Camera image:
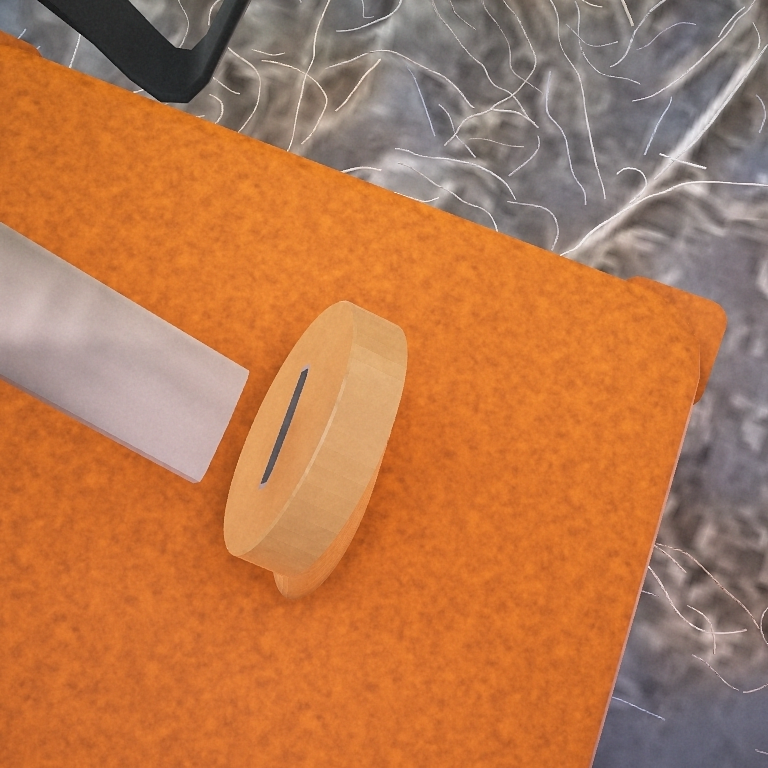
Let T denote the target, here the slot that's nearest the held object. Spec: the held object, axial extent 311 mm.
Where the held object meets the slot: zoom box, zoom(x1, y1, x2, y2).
zoom(0, 160, 460, 620)
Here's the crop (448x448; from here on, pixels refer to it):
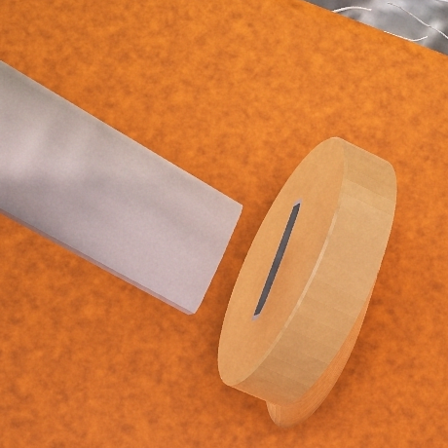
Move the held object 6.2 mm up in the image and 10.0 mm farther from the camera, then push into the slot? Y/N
No. Swing the held object's tail end 6 deg down in the image and 7 deg farther from the camera, pivoting on its leading end. Then make that move, and guide it straight in.
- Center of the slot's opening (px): (278, 258)
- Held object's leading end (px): (217, 259)
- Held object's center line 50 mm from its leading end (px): (26, 148)
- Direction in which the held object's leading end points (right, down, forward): [0.77, 0.49, 0.41]
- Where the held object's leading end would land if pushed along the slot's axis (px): (277, 286)
